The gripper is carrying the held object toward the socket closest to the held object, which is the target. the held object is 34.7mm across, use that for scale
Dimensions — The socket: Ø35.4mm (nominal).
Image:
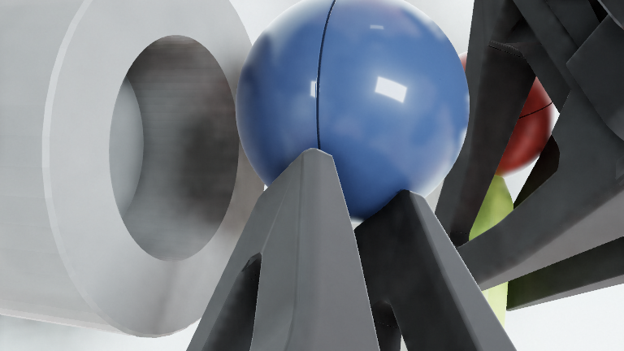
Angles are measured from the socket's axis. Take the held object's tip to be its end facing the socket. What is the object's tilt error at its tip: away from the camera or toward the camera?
The tip is off by 7° toward the camera.
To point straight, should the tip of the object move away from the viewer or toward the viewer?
away
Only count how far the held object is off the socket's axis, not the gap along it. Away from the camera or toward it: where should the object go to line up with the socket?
Toward it
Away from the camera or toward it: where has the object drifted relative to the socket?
Away from it
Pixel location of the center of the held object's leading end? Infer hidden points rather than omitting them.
(244, 107)
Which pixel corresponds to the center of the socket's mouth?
(182, 149)
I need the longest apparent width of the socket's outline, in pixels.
227 px
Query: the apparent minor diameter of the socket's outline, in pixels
129 px
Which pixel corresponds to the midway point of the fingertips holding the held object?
(341, 192)
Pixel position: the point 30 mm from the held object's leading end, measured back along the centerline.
(435, 107)
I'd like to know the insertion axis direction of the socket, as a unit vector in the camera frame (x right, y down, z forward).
[-0.91, -0.04, 0.41]
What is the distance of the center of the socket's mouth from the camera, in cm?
12.0 cm
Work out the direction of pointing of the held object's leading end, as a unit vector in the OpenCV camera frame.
[-0.95, -0.03, 0.30]
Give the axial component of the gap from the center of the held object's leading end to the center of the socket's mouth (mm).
9 mm
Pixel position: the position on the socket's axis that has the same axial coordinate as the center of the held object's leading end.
(230, 150)
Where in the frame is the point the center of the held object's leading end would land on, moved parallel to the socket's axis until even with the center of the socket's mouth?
(197, 107)
